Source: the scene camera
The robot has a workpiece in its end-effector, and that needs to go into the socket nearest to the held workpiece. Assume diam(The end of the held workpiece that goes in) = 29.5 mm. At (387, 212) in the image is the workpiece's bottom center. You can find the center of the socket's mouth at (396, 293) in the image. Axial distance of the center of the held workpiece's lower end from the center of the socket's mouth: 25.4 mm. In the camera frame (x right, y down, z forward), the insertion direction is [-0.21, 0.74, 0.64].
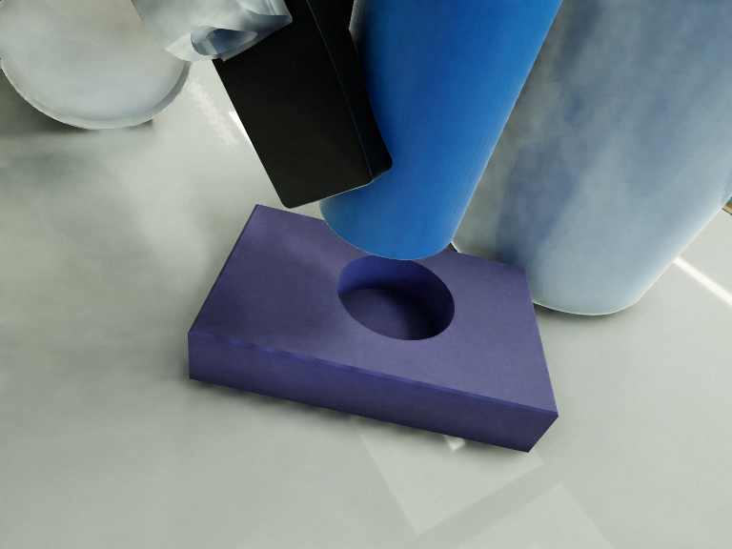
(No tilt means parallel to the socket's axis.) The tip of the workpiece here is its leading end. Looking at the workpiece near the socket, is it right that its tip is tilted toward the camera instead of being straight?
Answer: No

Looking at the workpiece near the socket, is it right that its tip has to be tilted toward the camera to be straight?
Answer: Yes

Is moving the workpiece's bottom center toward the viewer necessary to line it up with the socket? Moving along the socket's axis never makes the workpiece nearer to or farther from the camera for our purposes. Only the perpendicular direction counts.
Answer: No

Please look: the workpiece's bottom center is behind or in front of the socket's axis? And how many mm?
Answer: 5.3 mm in front

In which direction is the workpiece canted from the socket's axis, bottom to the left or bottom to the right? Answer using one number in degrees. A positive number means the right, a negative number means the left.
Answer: -1
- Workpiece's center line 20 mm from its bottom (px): (414, 127)
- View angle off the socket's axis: 49 degrees
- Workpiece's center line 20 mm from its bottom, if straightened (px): (413, 123)
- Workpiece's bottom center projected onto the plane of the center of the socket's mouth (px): (362, 297)
